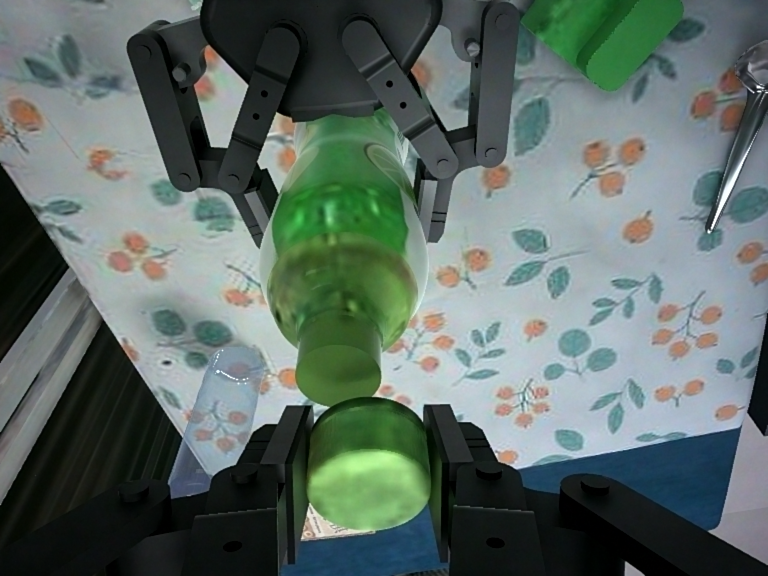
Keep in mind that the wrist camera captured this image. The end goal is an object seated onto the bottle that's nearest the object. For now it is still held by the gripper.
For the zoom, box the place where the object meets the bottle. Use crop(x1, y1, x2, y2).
crop(240, 270, 500, 530)
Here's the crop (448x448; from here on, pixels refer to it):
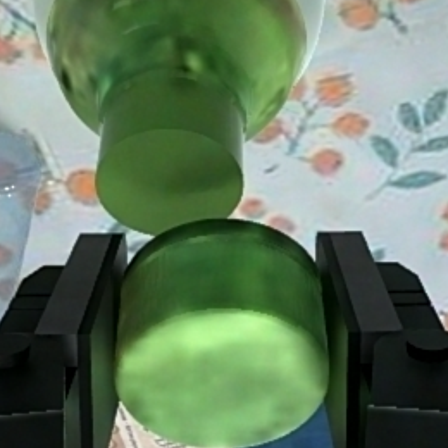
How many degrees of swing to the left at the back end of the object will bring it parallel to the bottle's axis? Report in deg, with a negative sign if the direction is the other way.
0
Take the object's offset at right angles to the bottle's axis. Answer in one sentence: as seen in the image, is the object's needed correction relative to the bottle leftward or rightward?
Its needed correction is leftward.
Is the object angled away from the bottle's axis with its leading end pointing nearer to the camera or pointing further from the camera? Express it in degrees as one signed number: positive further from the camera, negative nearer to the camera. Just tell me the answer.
+4
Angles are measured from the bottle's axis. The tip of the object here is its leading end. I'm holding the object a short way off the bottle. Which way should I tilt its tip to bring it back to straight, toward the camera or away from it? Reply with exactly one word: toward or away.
toward
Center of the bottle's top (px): (169, 185)
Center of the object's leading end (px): (222, 292)
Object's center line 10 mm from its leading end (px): (222, 345)
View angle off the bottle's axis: 44°
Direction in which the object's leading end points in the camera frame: [-0.02, -0.52, 0.85]
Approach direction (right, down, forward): [-0.02, -0.58, 0.82]
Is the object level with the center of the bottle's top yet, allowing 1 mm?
No
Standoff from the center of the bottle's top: 22.8 mm
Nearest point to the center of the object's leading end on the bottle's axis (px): (162, 292)
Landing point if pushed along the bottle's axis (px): (222, 186)
